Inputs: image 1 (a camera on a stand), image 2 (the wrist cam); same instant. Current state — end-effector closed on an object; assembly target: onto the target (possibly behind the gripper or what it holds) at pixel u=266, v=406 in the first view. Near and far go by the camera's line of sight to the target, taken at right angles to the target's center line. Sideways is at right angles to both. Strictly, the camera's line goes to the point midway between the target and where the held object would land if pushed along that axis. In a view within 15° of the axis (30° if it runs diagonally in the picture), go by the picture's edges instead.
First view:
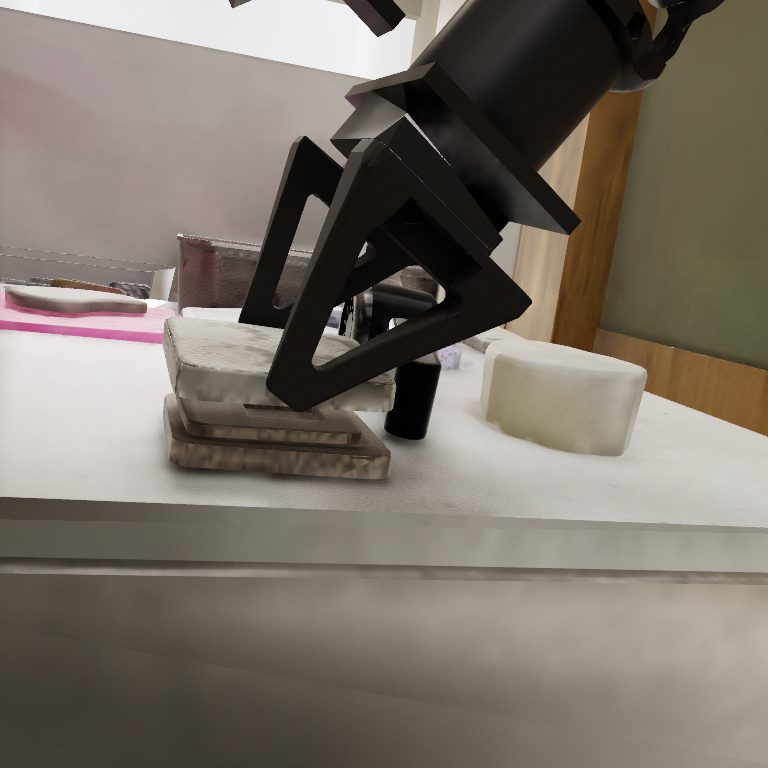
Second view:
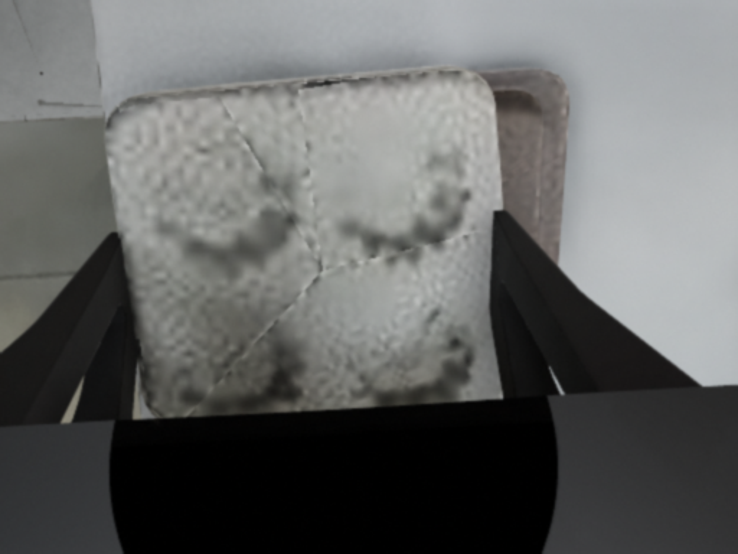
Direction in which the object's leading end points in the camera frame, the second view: [-0.07, -0.32, 0.95]
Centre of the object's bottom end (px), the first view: [278, 373]
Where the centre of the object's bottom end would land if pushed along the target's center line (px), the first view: [272, 422]
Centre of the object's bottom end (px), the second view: [315, 259]
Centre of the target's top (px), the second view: [415, 234]
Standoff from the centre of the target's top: 18 mm
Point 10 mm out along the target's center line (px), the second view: [424, 246]

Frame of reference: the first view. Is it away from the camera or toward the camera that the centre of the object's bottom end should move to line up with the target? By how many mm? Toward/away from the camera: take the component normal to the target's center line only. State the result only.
Away, 26 mm

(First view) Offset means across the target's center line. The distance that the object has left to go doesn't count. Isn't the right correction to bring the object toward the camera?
No

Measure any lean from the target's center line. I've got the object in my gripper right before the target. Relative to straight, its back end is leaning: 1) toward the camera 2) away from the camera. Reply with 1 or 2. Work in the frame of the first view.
1

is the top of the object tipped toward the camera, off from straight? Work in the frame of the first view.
yes

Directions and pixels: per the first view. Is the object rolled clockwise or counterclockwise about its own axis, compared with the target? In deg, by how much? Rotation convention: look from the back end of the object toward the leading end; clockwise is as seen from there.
Counterclockwise, 3.7°
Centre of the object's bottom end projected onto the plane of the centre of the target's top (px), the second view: [309, 237]
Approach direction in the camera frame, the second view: [-0.15, -0.32, 0.94]
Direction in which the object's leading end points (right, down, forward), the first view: [-0.15, 0.96, 0.25]
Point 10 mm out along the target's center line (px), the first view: [268, 381]

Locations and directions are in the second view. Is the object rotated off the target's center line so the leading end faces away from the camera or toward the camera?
Away

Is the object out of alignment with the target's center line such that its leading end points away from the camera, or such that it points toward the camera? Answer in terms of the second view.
Away
